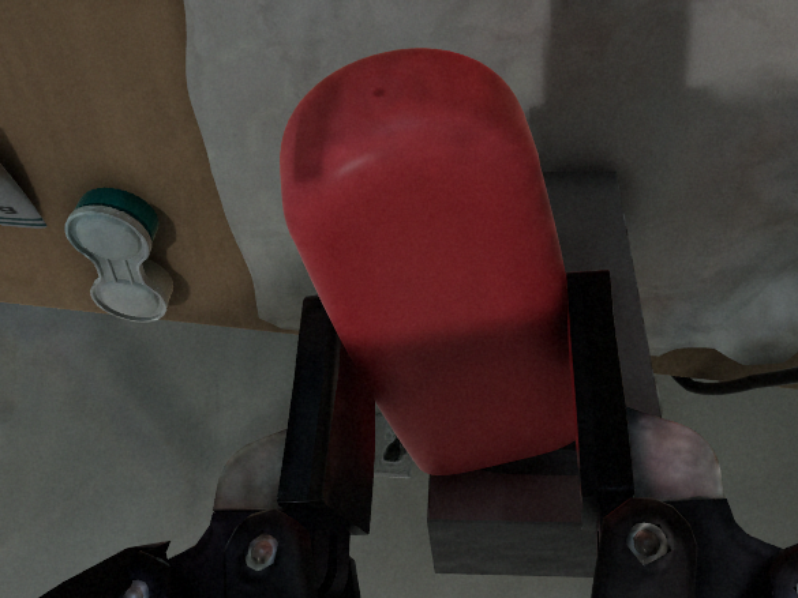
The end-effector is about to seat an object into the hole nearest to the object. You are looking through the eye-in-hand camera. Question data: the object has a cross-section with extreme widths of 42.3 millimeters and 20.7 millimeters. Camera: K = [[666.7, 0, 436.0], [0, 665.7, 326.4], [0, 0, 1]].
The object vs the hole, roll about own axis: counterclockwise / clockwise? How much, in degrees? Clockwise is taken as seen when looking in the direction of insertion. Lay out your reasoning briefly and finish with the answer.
Across its leading end, its midline runs from (412, 444) to (577, 404)
Matched to the hole, that would run from (411, 429) to (581, 420)
So it's rolled about 11° counterclockwise
Answer: counterclockwise, 11°
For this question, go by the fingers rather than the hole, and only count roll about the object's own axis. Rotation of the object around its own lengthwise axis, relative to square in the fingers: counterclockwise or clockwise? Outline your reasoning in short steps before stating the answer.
Across its leading end, its midline runs from (412, 444) to (577, 404)
Square in the fingers, that would run from (411, 429) to (580, 419)
So it's rolled about 11° counterclockwise
Answer: counterclockwise
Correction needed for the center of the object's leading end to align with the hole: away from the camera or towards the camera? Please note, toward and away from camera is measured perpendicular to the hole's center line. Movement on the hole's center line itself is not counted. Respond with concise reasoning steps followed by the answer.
Leading end at (494, 424), hole at (547, 436)
Gap along the axis ≈ 8.0 mm
Pushed straight in, it lands at (493, 439)
Its miss has a component of 11.0 px towards the camera
Scale that way ≈ 3.48 px/mm
Offset = 11.0 / 3.48 = 3.2 mm
Answer: away
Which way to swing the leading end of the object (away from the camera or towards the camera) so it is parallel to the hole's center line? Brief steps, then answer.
Leading end at (494, 424)
50 mm back along its center line: (459, 326)
If it were straight, that would be at (500, 297)
The difference has a component of 30.5 px towards the camera
At about 4.26 px/mm, that's 30.5 / 4.26 = 7.2 mm
Its tail end leans asin(7.2 / 50) = 8° that way, so its leading end points away from the camera
Answer: towards
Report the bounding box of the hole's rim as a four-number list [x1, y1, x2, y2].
[463, 399, 634, 475]
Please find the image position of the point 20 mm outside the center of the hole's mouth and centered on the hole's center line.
(555, 396)
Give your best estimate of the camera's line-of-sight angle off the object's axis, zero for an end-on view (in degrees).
22°
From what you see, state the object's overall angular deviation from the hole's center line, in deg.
11°
